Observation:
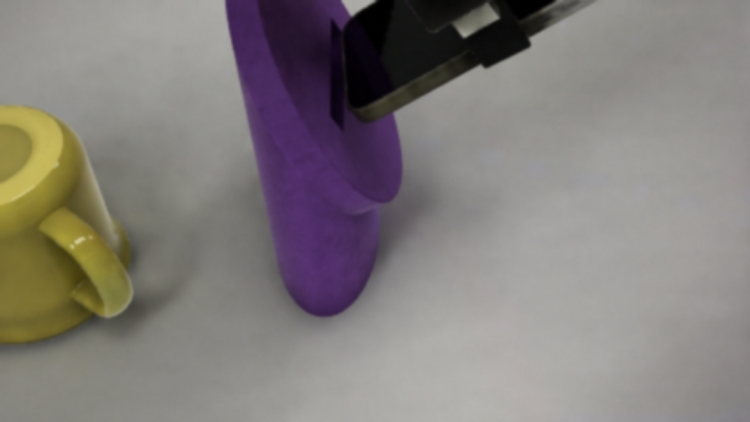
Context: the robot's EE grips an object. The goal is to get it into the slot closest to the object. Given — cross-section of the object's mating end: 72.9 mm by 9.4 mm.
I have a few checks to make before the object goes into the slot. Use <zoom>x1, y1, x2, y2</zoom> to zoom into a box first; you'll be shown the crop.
<zoom>270, 0, 480, 210</zoom>
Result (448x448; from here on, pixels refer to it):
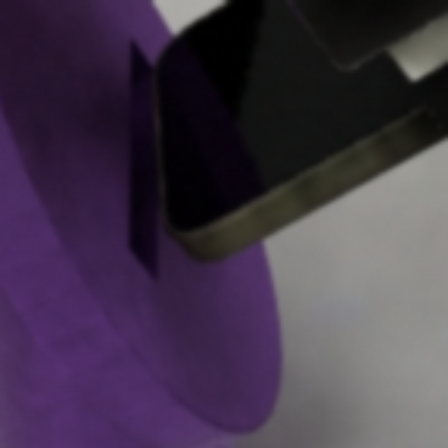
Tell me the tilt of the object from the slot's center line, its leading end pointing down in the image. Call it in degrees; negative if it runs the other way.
+4
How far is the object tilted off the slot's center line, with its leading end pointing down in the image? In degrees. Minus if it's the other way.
+4
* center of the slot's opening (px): (143, 154)
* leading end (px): (166, 159)
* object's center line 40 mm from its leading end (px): (320, 70)
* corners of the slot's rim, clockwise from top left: (130, 36), (156, 72), (157, 284), (128, 248)
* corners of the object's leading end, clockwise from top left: (148, 64), (171, 91), (185, 263), (160, 236)
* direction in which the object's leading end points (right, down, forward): [-0.83, 0.42, 0.36]
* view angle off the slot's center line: 71 degrees
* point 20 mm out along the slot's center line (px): (221, 116)
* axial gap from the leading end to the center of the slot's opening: 6 mm
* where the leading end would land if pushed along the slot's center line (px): (144, 170)
